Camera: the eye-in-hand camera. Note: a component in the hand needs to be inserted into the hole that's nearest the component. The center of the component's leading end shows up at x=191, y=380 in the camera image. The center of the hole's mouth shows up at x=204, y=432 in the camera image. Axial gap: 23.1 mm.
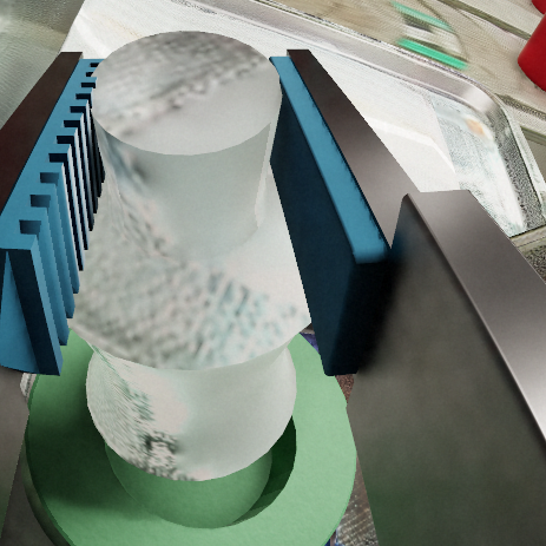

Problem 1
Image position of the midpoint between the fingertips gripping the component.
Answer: x=185, y=101
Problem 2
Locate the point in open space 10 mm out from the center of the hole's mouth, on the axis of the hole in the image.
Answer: x=215, y=425
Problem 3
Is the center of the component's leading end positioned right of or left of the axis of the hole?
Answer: Left
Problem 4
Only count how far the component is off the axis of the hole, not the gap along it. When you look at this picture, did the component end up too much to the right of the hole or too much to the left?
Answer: left
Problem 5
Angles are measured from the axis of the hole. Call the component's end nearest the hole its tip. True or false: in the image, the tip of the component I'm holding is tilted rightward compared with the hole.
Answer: True
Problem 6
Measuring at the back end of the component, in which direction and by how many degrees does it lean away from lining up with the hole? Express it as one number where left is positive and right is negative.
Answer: +18°
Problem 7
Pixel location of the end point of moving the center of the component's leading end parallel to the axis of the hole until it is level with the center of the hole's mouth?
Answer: x=170, y=403
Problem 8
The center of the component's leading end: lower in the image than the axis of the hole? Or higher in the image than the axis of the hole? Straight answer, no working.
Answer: Higher
